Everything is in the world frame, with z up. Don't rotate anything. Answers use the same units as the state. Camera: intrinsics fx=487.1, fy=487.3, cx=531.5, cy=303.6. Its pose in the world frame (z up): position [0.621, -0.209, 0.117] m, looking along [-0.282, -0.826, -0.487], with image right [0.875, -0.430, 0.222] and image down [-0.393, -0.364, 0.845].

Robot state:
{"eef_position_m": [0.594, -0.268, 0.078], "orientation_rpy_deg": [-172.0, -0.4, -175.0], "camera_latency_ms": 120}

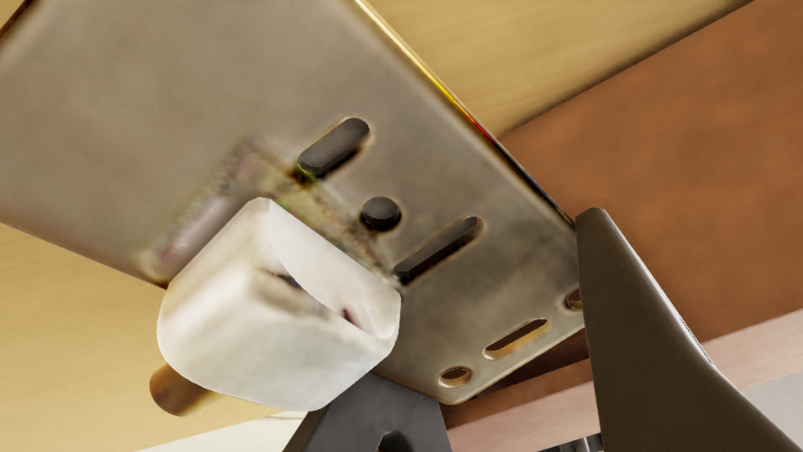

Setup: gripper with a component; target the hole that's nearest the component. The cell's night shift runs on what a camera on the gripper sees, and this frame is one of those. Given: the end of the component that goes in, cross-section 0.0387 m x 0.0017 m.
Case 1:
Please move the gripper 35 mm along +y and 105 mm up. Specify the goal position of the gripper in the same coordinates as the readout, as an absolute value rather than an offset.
[0.594, -0.233, 0.183]
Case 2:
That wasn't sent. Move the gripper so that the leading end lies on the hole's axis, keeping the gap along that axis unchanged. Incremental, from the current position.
[-0.002, 0.000, -0.001]
